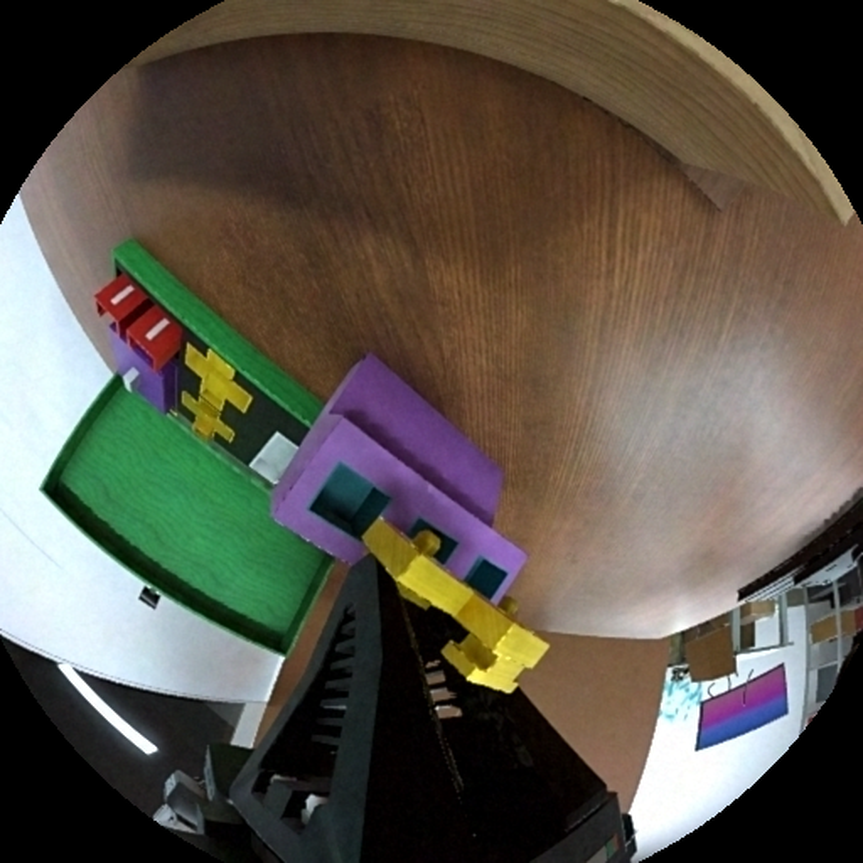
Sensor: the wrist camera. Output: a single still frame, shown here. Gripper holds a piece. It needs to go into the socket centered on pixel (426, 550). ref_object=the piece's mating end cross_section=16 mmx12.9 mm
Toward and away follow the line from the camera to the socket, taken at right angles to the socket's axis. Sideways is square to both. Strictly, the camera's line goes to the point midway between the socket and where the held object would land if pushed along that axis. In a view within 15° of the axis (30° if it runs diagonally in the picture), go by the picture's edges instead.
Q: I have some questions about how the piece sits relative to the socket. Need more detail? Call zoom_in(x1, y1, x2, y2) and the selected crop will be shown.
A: zoom_in(260, 390, 580, 710)
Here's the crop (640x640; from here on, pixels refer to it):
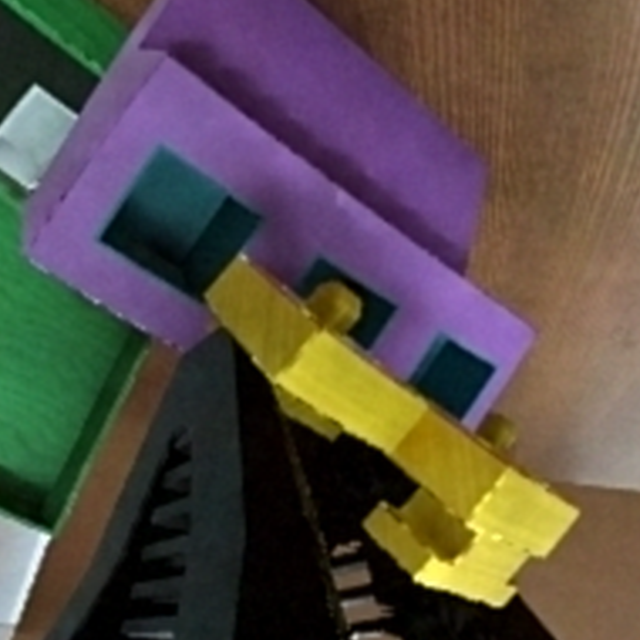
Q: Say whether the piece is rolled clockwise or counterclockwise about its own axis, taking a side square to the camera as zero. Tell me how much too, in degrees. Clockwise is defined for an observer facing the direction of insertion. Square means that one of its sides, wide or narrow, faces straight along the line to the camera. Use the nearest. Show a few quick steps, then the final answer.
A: Across its leading end, its midline runs from (240, 355) to (293, 293)
Square to the camera, that would run from (237, 352) to (297, 296)
So it's rolled about 8° counterclockwise
Answer: 8° counterclockwise
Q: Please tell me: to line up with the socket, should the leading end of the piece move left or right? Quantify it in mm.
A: 7.6 mm right
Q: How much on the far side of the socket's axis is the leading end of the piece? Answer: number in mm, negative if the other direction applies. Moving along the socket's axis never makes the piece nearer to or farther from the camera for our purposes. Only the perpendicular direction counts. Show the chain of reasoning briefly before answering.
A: Leading end at (267, 324), socket at (333, 323)
Gap along the axis ≈ 3.0 mm
Pushed straight in, it lands at (260, 317)
Its miss has a component of 55.9 px closer to the camera
Scale that way ≈ 5.1 px/mm
Offset = 55.9 / 5.1 = 11.0 mm
Answer: -11.0
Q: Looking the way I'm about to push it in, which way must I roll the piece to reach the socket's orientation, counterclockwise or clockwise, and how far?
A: Counterclockwise, 7°.
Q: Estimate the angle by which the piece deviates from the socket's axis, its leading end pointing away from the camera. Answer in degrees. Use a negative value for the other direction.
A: -1
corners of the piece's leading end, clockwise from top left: (259, 264), (326, 319), (275, 378), (204, 328)
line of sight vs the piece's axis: 33°
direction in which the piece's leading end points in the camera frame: [-0.47, -0.08, 0.88]
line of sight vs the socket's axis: 35°
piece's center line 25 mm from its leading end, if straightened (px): (339, 399)
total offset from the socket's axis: 13.3 mm
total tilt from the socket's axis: 2°
